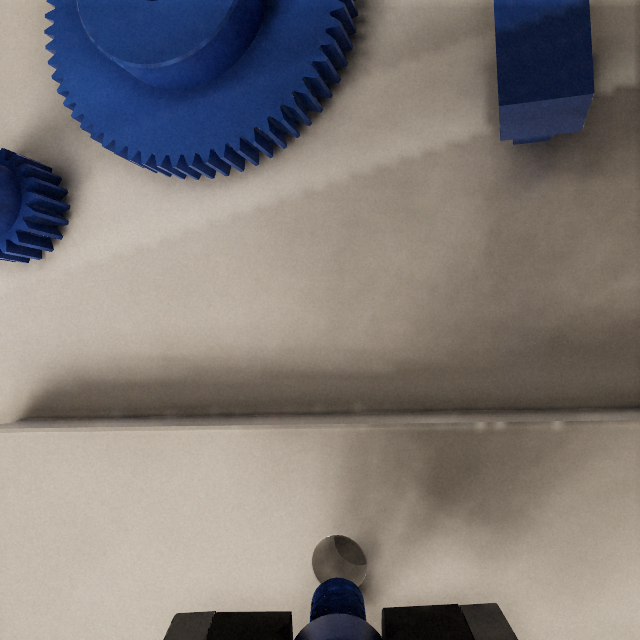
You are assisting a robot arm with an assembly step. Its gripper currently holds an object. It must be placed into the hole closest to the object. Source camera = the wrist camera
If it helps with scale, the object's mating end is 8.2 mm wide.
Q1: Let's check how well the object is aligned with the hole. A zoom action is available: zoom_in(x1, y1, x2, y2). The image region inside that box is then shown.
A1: zoom_in(270, 450, 460, 640)
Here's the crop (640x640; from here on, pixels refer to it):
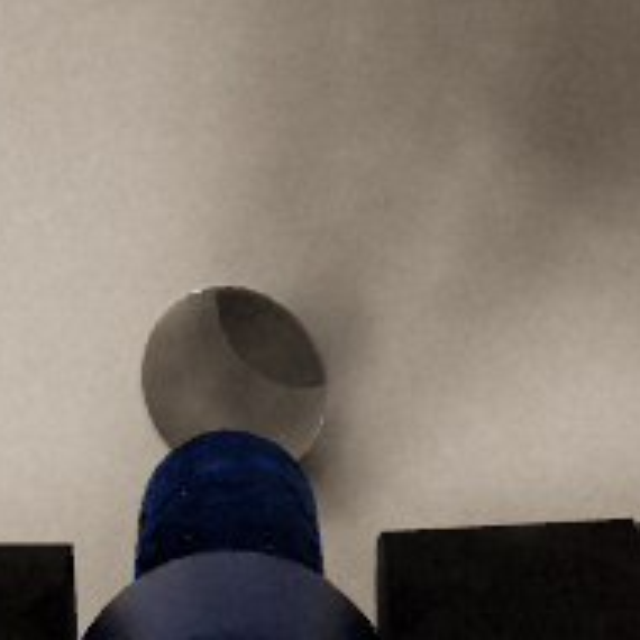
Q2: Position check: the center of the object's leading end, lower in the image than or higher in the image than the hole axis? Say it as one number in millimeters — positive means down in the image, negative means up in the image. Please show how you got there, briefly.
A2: Leading end at (228, 515), hole at (232, 384)
Gap along the axis ≈ 3.3 mm
Pushed straight in, it lands at (245, 490)
Its miss has a component of 104.8 px down in the image
Scale that way ≈ 21.23 px/mm
Offset = 104.8 / 21.23 = 4.9 mm
Final answer: 4.9
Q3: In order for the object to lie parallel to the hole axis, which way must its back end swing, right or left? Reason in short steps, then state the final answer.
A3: Leading end at (228, 515)
10 mm back along its center line: (229, 605)
If it were straight, that would be at (167, 603)
The difference has a component of 60.1 px right
At about 23.16 px/mm, that's 60.1 / 23.16 = 2.6 mm
Its back end leans asin(2.6 / 10) = 15° that way, so its leading end points left
Final answer: Left
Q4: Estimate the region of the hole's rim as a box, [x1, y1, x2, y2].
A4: [144, 289, 323, 479]
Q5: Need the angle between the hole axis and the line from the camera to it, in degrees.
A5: 23
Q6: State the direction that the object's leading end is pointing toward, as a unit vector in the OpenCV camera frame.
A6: [0.02, 0.06, 1.00]
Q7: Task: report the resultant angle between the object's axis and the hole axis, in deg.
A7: 15
